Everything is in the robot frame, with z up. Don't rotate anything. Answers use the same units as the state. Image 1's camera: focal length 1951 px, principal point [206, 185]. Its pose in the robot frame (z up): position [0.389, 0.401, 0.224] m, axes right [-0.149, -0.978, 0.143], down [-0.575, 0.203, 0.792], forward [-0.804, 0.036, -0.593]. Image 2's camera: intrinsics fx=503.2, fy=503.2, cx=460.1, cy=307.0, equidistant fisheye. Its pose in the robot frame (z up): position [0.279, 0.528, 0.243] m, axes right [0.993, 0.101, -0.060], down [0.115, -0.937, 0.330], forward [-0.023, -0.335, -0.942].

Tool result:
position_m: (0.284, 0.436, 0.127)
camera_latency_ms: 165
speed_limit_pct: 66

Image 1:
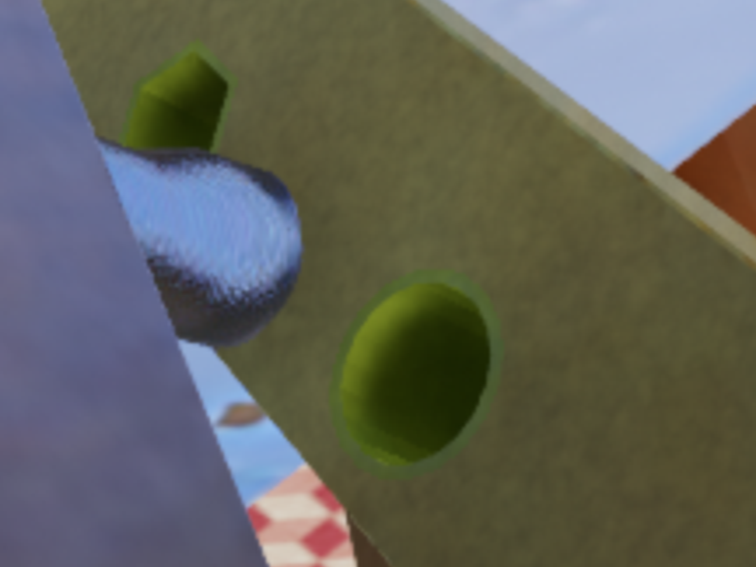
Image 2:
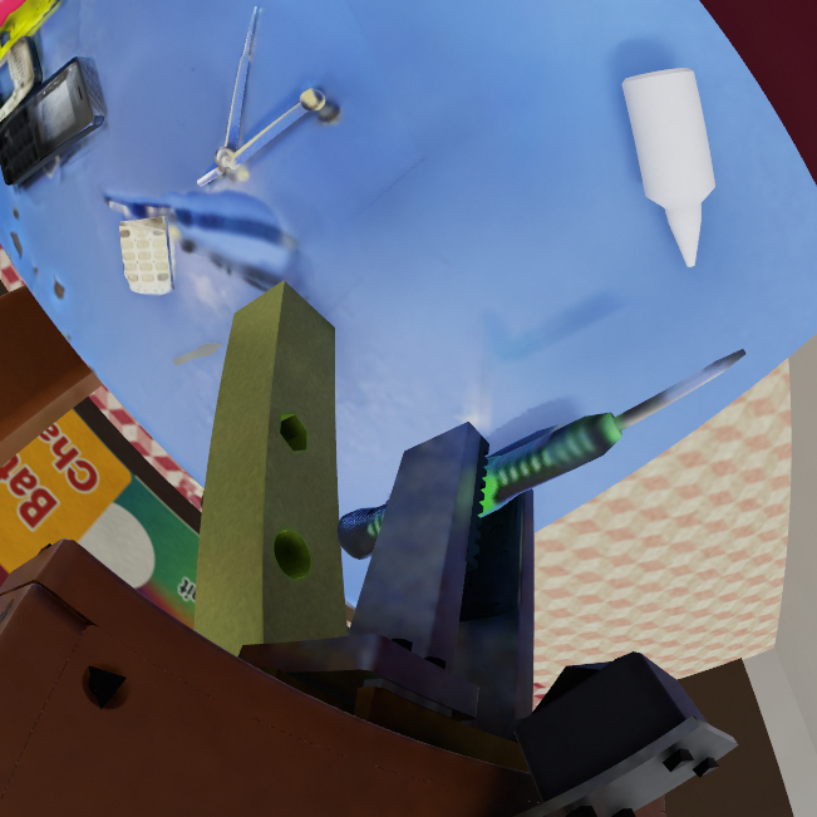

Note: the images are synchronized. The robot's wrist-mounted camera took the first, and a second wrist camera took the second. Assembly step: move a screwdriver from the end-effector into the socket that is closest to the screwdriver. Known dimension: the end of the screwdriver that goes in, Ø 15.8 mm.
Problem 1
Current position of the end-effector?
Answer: (0.284, 0.436, 0.127)
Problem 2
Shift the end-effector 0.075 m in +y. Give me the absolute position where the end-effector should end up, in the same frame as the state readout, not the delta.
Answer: (0.284, 0.511, 0.127)
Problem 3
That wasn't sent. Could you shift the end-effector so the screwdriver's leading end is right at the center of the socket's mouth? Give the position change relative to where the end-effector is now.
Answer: (-0.020, -0.012, 0.002)
